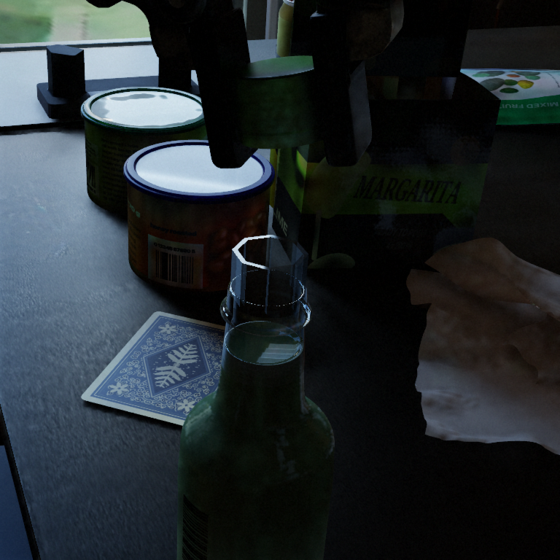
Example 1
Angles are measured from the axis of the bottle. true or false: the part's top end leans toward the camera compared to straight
false
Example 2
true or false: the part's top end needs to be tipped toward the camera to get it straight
true
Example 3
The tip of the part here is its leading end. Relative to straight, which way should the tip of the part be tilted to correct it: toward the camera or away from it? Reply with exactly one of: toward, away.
away
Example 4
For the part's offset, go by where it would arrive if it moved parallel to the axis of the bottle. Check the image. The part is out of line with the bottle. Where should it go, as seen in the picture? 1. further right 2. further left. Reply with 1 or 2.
2
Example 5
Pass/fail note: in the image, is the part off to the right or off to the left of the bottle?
Off to the right
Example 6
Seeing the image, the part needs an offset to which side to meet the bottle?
The left
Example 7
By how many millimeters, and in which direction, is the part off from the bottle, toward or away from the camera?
6.7 mm away from the camera
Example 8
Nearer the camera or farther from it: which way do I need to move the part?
Nearer the camera.
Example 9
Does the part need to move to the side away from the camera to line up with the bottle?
No
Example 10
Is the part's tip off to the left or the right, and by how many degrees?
The right, 11°
